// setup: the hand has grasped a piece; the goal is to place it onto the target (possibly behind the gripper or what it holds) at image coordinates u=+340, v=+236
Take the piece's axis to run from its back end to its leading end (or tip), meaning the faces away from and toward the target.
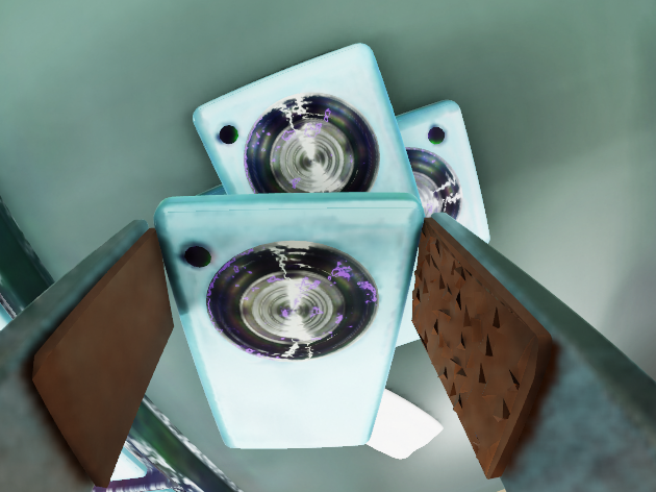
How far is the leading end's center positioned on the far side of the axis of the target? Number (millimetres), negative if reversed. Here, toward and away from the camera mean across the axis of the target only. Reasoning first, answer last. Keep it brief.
Leading end at (293, 353), target at (340, 236)
Gap along the axis ≈ 26.5 mm
Pushed straight on, it lands at (294, 302)
Its miss has a component of 62.9 px to the far side
Scale that way ≈ 2.68 px/mm
Offset = 62.9 / 2.68 = 23.5 mm
Answer: +23.5
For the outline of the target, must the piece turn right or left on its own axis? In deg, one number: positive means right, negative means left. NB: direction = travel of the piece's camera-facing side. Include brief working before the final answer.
Across its leading end, its midline runs from (198, 354) to (388, 349)
Matched to the target, that would run from (210, 373) to (387, 327)
So it's rolled about 21° right
Answer: -21
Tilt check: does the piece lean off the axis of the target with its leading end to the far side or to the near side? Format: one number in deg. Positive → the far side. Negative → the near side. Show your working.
Leading end at (293, 353)
10 mm back along its center line: (293, 382)
If it were straight, that would be at (292, 378)
The difference has a component of 5.2 px to the far side
At about 2.62 px/mm, that's 5.2 / 2.62 = 2.0 mm
Its back end leans asin(2.0 / 10) = 12° that way, so its leading end points to the near side
Answer: -12
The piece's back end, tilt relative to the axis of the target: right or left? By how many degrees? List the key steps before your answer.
Leading end at (293, 353)
10 mm back along its center line: (293, 382)
If it were straight, that would be at (292, 378)
The difference has a component of 0.3 px right
At about 3.72 px/mm, that's 0.3 / 3.72 = 0.1 mm
Its back end leans asin(0.1 / 10) = 1° that way, so its leading end points left
Answer: Right, 1°
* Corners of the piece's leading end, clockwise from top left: (155, 195), (421, 189), (368, 431), (225, 434)
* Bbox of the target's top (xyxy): [190, 44, 451, 373]
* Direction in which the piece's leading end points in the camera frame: [-0.05, -0.62, 0.79]
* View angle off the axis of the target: 25°
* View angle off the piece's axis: 53°
